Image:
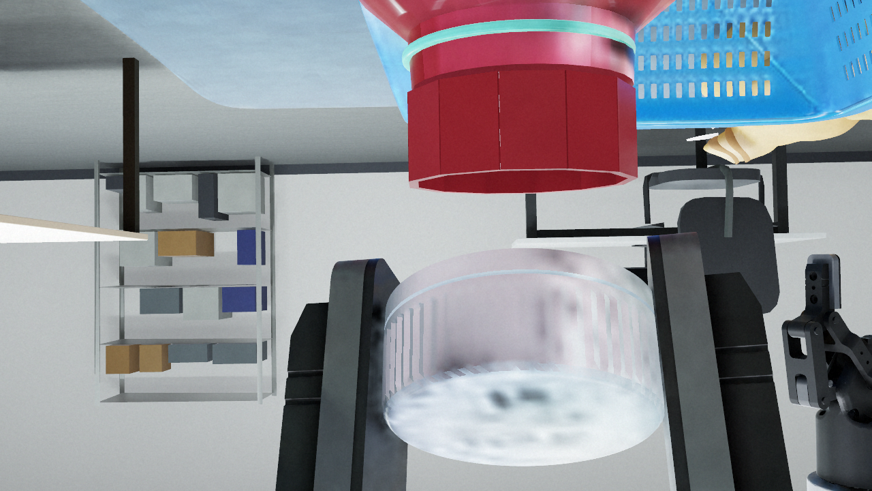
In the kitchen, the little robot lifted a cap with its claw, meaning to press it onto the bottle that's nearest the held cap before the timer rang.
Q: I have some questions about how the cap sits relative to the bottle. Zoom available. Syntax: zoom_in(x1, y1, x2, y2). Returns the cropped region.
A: zoom_in(330, 21, 800, 491)
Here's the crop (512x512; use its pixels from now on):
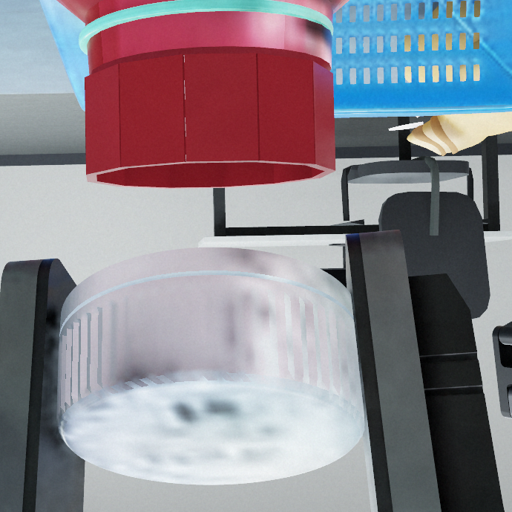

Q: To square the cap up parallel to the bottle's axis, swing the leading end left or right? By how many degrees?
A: 0.3 degrees right

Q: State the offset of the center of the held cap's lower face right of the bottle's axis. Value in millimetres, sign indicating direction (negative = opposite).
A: -0.5

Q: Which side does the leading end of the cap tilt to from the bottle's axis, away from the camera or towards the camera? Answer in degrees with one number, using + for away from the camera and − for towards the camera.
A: 29.4

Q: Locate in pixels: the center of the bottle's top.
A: (207, 176)

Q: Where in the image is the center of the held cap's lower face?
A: (206, 323)

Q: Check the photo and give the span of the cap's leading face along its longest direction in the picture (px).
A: 296

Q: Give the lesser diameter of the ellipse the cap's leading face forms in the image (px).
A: 134

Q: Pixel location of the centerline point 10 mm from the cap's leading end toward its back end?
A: (208, 391)

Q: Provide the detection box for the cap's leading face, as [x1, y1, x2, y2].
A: [60, 247, 356, 381]

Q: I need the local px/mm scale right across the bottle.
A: 7.3

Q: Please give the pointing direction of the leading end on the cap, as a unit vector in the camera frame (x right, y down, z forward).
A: [0.03, -0.85, 0.52]

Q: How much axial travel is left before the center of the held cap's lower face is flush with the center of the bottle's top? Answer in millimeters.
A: 20.2 mm

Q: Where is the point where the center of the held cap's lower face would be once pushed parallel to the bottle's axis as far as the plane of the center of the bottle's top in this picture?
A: (203, 176)
